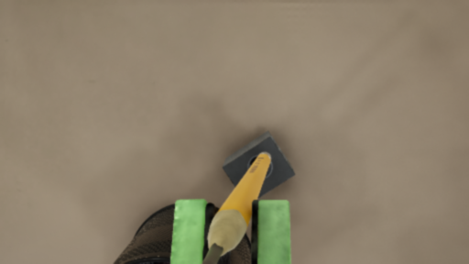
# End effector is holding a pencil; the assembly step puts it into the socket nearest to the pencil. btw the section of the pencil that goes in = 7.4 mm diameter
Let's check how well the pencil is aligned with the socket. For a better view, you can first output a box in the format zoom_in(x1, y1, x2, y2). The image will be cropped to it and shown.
zoom_in(210, 110, 310, 210)
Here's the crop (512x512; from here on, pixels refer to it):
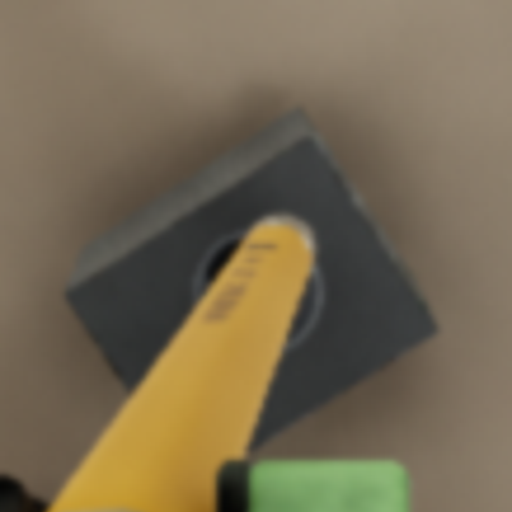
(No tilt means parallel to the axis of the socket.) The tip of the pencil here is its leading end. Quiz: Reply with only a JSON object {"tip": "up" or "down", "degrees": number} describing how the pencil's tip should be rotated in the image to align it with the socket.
{"tip": "up", "degrees": 3.6}
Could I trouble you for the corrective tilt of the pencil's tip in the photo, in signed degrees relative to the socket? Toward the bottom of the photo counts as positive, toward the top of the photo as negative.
-3.6°
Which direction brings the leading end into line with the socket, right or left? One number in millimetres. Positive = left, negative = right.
2.6
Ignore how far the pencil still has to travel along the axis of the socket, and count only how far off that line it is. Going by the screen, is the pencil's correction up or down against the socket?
The correction is down on the screen.
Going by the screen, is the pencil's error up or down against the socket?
The error is up on the screen.
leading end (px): [283, 245]
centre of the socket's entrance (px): [258, 292]
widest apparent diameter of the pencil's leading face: 62 px
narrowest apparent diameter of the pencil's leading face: 61 px
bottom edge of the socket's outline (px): [257, 351]
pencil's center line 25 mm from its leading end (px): [270, 268]
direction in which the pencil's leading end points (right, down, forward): [0.11, -0.03, 0.99]
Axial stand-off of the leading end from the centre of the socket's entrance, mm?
Hard to tell from nearly end-on: about 0 to 21 mm. A side view would settle it.
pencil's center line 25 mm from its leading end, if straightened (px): [288, 284]
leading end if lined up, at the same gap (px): [258, 300]
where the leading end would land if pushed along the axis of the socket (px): [282, 238]
